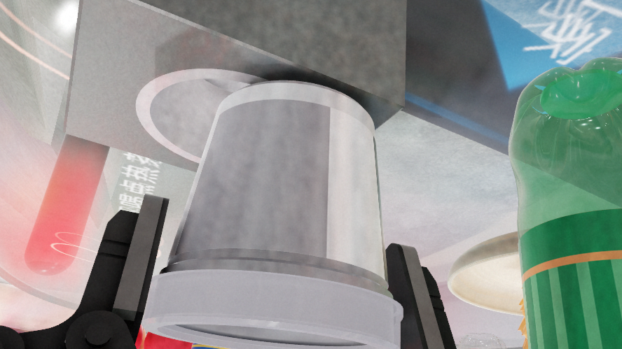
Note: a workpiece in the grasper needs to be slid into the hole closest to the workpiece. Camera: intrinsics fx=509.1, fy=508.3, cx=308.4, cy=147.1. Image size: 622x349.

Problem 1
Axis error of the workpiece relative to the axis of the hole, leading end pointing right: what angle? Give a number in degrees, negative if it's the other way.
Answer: -2
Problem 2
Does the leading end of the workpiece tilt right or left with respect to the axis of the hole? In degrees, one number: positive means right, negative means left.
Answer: -2
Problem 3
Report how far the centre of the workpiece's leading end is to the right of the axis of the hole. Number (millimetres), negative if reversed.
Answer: 20.6
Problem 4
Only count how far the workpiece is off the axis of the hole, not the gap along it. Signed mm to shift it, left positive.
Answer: 20.6 mm
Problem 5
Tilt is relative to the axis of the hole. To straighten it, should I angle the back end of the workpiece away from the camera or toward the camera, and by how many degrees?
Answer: Toward the camera, 3 degrees
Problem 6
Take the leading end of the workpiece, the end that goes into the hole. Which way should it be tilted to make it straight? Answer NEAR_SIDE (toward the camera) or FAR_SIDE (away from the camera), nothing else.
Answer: FAR_SIDE
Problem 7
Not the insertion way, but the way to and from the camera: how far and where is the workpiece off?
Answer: 18.1 mm too close to the camera
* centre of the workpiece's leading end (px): [295, 122]
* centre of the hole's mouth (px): [233, 129]
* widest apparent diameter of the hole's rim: 168 px
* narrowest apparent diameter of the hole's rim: 84 px
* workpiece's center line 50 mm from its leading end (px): [278, 273]
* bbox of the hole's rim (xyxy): [149, 79, 316, 168]
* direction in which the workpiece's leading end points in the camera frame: [0.09, -0.89, 0.45]
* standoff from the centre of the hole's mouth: 3.6 mm
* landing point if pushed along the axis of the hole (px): [297, 113]
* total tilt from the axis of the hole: 3 deg
